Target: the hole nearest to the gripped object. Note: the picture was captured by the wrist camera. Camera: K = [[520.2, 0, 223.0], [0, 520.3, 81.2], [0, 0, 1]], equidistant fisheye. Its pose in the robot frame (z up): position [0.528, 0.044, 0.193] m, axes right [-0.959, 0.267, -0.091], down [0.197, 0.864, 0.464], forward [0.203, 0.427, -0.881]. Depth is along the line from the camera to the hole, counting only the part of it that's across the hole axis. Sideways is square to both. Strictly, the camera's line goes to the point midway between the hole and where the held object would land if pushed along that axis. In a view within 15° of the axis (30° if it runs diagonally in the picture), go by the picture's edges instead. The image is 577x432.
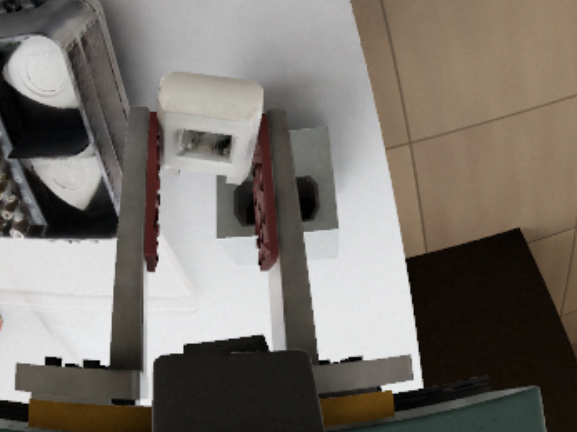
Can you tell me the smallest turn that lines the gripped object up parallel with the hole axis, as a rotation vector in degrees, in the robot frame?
[-9, 9, 13]
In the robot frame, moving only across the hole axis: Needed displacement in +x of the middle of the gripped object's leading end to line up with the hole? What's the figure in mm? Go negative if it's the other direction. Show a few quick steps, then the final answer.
Move right ≈ 17.1 mm, along [-0.95, -0.08, -0.31]
Move away from the camera ≈ -5.8 mm, along [0.31, -0.49, -0.81]
x: 17.1 × -0.95 + -5.8 × 0.31 = -18.0 mm
Final answer: -18.0
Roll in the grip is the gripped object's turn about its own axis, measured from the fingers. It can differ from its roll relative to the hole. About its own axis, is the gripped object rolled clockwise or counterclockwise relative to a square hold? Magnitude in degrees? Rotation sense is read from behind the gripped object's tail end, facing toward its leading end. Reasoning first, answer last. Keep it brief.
Across its leading end, its midline runs from [161, 160] to [247, 172]
Square in the fingers, that would run from [161, 166] to [247, 166]
So it's rolled about 9° clockwise
Final answer: clockwise, 9°
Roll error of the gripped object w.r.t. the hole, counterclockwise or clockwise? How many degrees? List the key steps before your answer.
Across its leading end, its midline runs from [161, 160] to [247, 172]
Matched to the hole, that would run from [161, 164] to [247, 168]
So it's rolled about 6° clockwise
Final answer: clockwise, 6°
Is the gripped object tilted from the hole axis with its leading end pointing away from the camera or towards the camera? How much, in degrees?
towards, 4°
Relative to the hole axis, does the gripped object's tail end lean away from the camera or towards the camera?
away
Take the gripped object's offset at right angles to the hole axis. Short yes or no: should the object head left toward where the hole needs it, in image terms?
No
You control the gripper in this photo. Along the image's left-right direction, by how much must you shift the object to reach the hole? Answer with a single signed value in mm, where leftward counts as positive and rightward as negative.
-17.1 mm
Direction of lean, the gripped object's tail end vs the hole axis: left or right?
right
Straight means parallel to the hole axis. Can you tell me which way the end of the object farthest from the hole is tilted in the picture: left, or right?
Right
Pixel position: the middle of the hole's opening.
[276, 201]
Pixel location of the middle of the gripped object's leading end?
[204, 166]
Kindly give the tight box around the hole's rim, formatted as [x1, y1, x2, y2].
[237, 178, 315, 224]
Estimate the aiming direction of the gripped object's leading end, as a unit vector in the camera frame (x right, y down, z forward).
[-0.07, 0.68, 0.73]
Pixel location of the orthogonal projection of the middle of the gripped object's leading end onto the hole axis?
[263, 159]
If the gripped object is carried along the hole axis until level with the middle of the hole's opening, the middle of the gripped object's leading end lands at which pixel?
[227, 206]
